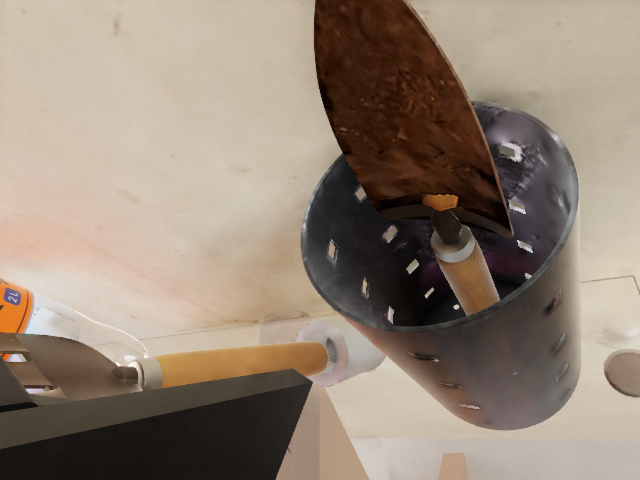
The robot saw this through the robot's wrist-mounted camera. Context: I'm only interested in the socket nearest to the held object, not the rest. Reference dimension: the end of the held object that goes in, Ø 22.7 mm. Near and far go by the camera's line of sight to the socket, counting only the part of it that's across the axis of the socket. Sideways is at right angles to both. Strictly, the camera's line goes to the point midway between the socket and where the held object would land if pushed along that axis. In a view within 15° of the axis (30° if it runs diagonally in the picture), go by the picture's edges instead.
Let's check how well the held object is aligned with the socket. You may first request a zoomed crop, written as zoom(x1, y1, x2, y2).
zoom(240, 320, 360, 440)
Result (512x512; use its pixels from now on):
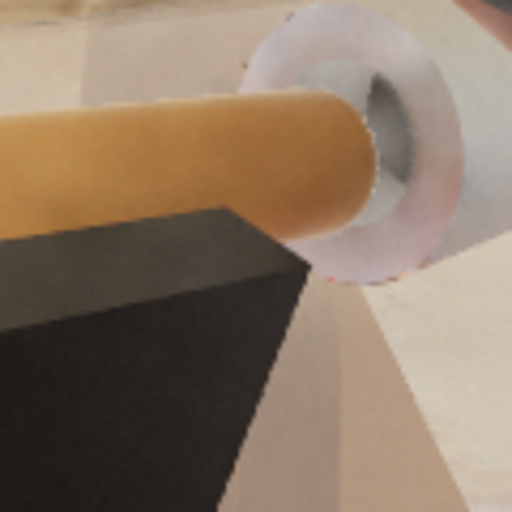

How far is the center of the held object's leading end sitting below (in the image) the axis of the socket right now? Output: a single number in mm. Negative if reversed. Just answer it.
2.0
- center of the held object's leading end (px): [327, 160]
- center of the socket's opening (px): [344, 142]
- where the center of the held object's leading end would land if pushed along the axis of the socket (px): [346, 154]
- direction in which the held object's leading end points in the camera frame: [0.57, 0.18, 0.80]

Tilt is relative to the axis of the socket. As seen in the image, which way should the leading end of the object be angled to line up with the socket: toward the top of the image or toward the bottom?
top

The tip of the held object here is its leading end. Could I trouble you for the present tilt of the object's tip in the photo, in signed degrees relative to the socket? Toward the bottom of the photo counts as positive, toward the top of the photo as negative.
+7°
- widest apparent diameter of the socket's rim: 169 px
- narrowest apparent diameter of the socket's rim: 134 px
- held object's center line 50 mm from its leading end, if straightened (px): [116, 224]
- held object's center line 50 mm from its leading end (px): [110, 179]
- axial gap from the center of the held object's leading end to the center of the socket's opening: 5.4 mm
